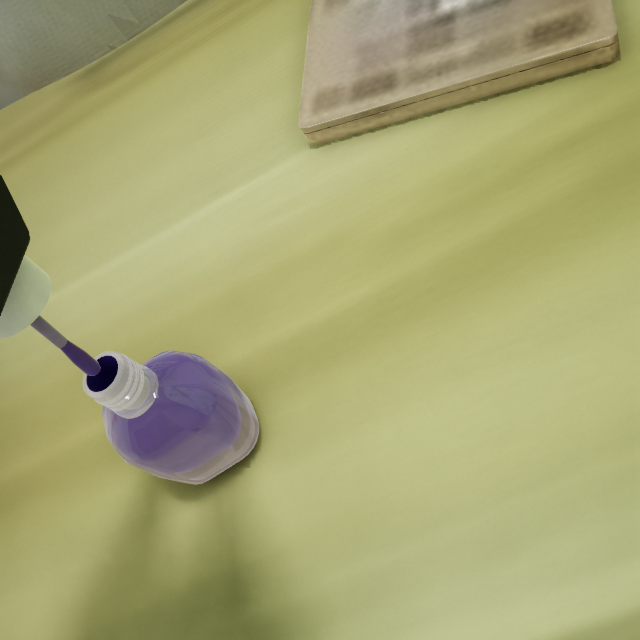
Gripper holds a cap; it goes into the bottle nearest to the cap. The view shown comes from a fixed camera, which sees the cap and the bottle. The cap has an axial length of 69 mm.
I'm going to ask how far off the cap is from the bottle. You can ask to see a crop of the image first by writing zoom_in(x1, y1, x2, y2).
zoom_in(0, 320, 150, 470)
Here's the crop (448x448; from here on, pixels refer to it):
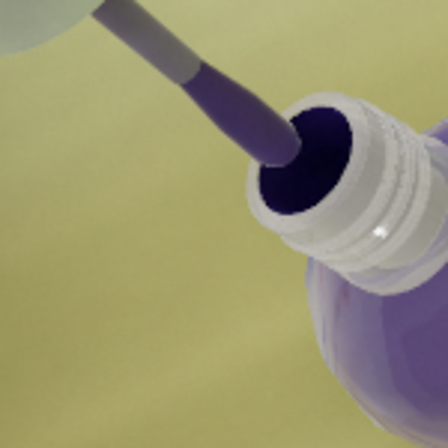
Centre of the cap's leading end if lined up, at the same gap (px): (285, 149)
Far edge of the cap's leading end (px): (269, 143)
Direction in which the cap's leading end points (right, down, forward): [0.34, 0.55, 0.76]
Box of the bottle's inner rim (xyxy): [258, 106, 350, 213]
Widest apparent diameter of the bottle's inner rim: 115 px
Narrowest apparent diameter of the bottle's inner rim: 77 px
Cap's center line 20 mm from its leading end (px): (119, 13)
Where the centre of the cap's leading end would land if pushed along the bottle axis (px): (302, 161)
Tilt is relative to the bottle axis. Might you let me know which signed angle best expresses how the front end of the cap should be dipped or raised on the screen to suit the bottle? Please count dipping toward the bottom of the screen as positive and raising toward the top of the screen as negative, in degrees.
-8°
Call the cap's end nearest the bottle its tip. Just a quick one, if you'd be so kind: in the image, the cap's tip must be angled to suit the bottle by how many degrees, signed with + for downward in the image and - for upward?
-8°
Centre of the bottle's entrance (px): (304, 159)
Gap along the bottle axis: 2 mm
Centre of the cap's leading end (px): (284, 151)
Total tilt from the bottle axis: 8°
